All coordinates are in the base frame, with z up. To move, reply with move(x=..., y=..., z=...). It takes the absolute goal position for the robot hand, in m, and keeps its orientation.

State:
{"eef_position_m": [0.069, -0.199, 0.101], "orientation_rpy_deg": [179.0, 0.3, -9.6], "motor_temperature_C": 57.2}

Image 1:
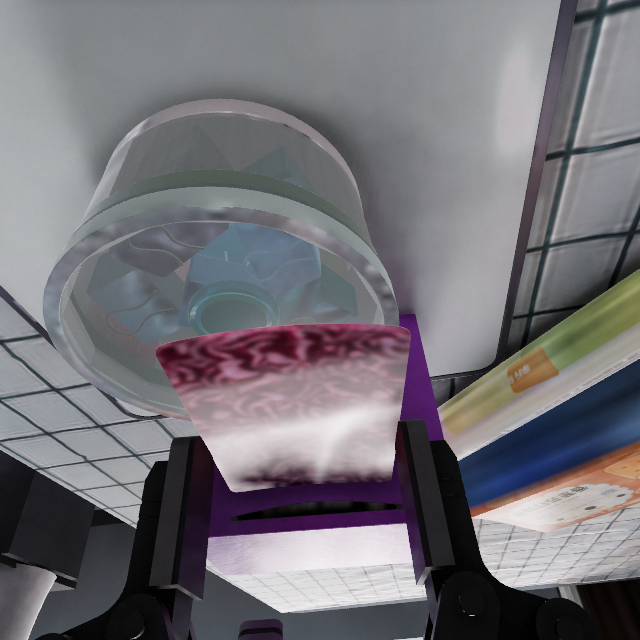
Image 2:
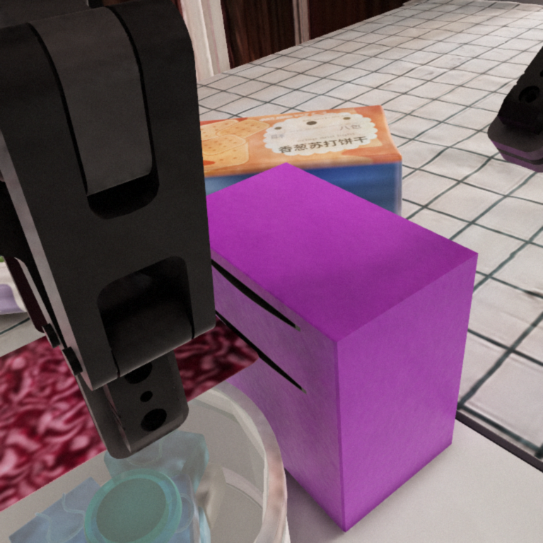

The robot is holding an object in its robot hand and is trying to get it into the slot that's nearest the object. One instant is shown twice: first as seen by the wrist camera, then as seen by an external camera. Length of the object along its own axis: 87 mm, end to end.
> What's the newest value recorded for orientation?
[179.0, 0.3, -9.6]
